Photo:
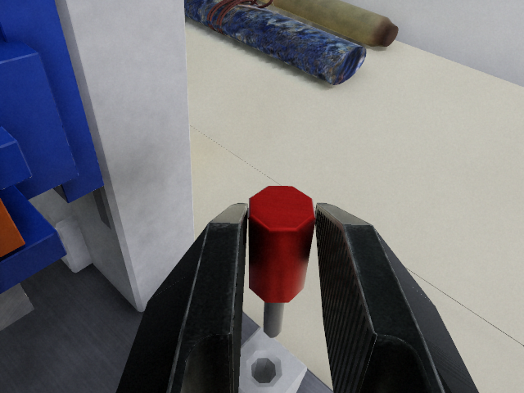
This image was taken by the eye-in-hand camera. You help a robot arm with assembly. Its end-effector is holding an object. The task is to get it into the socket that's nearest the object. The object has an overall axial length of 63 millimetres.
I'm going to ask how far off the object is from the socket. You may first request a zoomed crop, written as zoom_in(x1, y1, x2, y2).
zoom_in(190, 263, 320, 393)
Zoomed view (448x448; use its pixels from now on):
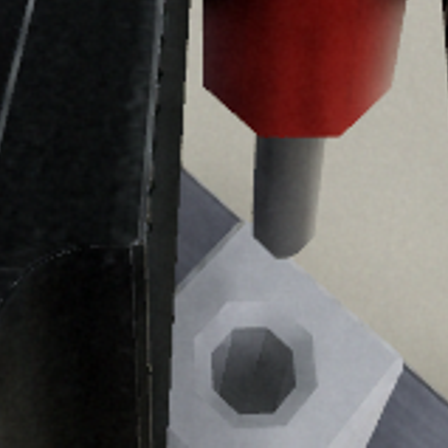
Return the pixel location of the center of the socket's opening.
(255, 362)
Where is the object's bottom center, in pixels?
(281, 247)
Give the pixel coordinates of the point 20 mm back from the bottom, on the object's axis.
(289, 143)
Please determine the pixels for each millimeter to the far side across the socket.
9.5
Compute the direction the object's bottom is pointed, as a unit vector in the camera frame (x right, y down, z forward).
[-0.02, 0.72, 0.69]
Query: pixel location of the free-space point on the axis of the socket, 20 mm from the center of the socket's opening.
(276, 281)
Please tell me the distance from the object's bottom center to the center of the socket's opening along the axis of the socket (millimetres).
17.9
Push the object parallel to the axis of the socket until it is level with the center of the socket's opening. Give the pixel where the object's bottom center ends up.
(262, 321)
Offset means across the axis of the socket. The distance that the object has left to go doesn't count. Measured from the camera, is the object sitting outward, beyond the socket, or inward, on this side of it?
Outward
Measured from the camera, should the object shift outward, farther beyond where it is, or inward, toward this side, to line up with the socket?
Inward
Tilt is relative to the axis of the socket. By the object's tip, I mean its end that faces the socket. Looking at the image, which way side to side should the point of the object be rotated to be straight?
Left
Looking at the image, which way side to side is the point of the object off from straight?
Right
